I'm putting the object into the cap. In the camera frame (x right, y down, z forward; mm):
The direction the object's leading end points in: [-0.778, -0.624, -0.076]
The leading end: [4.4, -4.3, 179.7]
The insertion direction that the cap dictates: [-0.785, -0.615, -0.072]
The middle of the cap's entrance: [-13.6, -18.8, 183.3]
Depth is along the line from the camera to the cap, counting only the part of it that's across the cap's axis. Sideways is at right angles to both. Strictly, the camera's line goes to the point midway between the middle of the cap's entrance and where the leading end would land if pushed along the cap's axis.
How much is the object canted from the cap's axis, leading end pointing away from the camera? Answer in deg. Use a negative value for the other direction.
0

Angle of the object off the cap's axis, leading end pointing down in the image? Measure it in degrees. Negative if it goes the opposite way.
-1

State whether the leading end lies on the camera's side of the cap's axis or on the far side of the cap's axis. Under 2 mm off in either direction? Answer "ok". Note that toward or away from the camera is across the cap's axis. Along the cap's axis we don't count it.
camera's side
